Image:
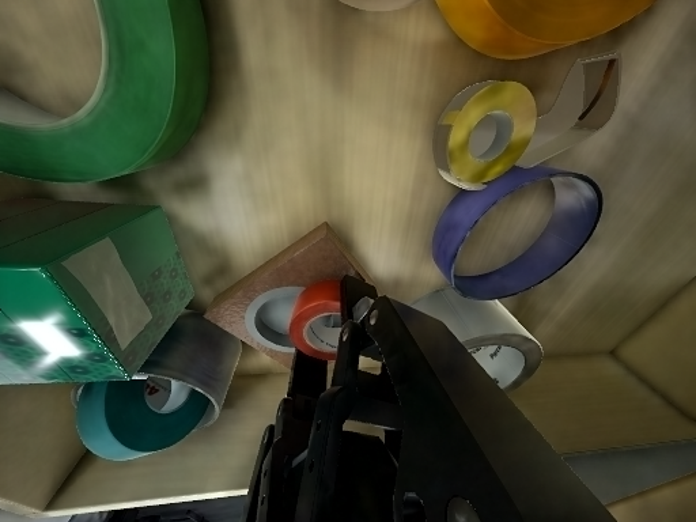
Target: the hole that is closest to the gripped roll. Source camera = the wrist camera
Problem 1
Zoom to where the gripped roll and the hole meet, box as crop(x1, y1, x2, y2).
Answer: crop(250, 140, 520, 410)
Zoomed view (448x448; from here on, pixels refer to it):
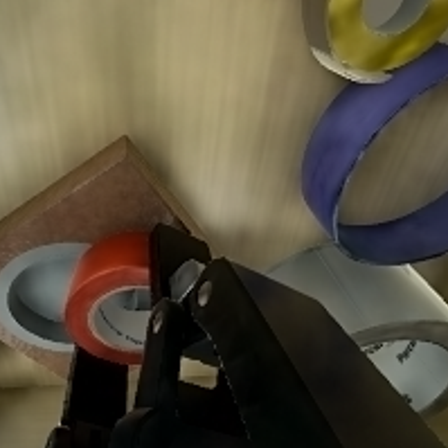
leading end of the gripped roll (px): [139, 283]
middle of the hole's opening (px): [74, 303]
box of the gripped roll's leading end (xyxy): [73, 230, 205, 326]
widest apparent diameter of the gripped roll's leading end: 131 px
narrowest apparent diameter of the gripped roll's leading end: 96 px
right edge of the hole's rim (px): [137, 303]
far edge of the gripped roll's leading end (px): [135, 326]
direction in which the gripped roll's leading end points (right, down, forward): [-0.03, -0.53, 0.85]
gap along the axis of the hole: 4.8 mm
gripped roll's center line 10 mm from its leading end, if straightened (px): [141, 302]
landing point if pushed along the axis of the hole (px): [139, 275]
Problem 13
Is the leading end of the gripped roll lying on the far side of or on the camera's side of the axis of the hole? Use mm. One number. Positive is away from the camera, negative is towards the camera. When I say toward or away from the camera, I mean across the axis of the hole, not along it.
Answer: -16.8
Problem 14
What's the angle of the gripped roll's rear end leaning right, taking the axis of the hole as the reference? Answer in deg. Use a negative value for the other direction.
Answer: -4
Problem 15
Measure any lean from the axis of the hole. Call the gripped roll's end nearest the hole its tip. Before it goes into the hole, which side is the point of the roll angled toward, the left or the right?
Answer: It's angled toward the right.
